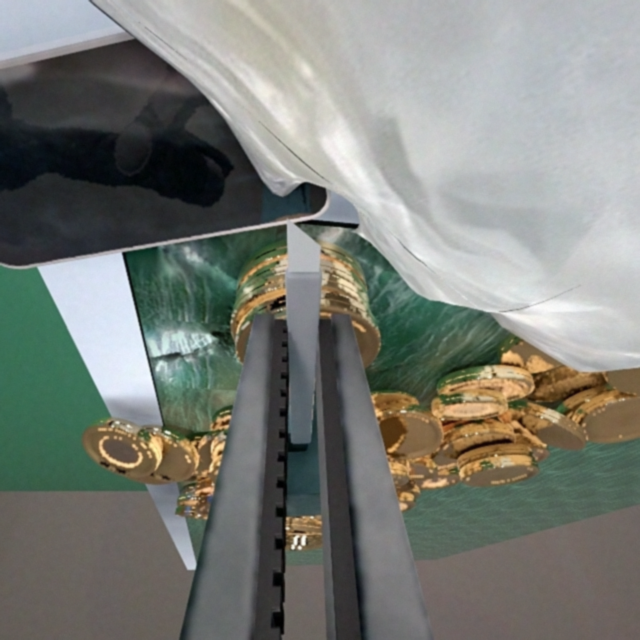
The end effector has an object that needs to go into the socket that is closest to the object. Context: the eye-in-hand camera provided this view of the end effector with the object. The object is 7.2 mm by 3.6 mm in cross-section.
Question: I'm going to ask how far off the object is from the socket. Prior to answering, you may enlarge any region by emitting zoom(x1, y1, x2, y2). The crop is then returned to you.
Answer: zoom(260, 390, 360, 490)
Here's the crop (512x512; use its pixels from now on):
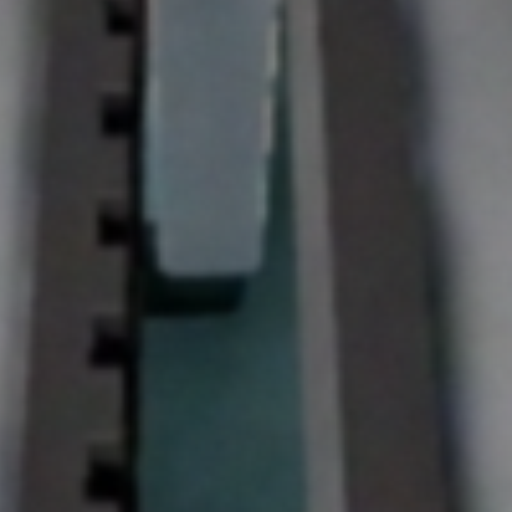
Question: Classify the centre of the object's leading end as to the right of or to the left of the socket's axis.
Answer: Right
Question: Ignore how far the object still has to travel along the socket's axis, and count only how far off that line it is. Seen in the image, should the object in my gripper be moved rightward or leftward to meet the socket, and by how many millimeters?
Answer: Leftward, 2.7 mm
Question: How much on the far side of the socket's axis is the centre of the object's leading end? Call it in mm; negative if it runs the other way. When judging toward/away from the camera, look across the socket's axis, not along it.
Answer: -2.0
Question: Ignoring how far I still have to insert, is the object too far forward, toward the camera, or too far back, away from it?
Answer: It's too far forward.
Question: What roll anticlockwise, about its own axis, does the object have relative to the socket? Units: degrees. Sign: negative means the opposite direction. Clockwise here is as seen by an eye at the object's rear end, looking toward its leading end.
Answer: -0.9
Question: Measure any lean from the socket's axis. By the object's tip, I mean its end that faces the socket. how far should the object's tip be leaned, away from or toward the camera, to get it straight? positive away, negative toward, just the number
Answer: +1.6°
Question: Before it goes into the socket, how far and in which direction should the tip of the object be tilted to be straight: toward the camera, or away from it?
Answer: 1.6° away from the camera
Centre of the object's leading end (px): (209, 254)
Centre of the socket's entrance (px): (172, 267)
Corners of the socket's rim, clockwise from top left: (99, 223), (243, 217), (247, 313), (99, 320)
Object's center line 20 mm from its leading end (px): (211, 129)
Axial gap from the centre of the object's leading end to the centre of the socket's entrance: 8.1 mm
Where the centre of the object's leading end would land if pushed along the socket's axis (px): (208, 294)
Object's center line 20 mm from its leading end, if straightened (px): (212, 138)
